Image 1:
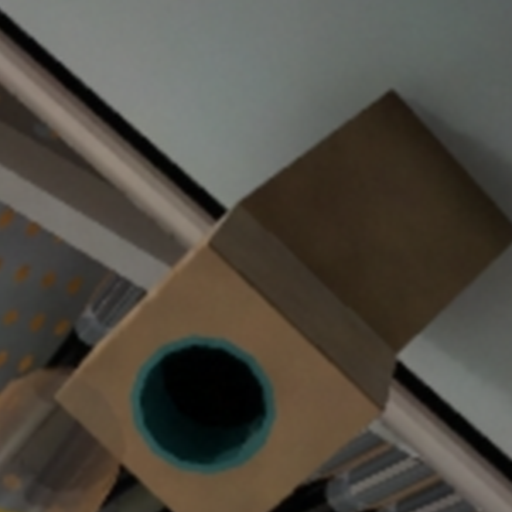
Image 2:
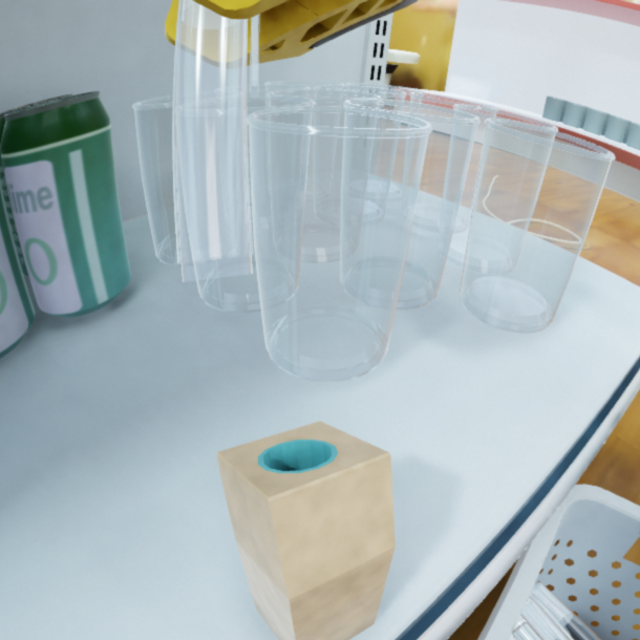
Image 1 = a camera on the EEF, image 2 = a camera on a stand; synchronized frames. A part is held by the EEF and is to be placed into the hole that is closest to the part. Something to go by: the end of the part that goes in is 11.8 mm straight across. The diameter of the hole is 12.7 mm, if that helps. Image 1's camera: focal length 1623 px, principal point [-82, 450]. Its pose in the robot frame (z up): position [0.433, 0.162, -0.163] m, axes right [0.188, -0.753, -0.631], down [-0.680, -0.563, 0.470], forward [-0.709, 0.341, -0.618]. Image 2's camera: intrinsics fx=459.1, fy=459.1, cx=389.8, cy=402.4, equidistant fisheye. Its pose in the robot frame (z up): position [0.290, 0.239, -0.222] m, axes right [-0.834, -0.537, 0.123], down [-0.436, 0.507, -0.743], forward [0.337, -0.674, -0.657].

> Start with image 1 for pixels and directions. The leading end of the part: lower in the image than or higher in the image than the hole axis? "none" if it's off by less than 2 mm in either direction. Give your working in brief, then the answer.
Leading end at [61, 429], hole at [202, 405]
Gap along the axis ≈ 31.9 mm
Pushed straight in, it lands at [139, 328]
Its miss has a component of 71.2 px toward the top of the picture
Scale that way ≈ 9.59 px/mm
Offset = 71.2 / 9.59 = 7.4 mm
=> Higher
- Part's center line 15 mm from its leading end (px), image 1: [13, 494]
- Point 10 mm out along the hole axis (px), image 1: [184, 437]
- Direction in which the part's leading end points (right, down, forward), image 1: [0.32, -0.33, 0.89]
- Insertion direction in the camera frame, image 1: [0.32, -0.33, 0.89]
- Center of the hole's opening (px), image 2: [297, 455]
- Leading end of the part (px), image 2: [217, 277]
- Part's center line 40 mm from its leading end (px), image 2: [211, 39]
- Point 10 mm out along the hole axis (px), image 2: [290, 401]
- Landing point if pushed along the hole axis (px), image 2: [244, 469]
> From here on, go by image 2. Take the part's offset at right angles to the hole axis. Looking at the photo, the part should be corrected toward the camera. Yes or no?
No
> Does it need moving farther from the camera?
Yes.
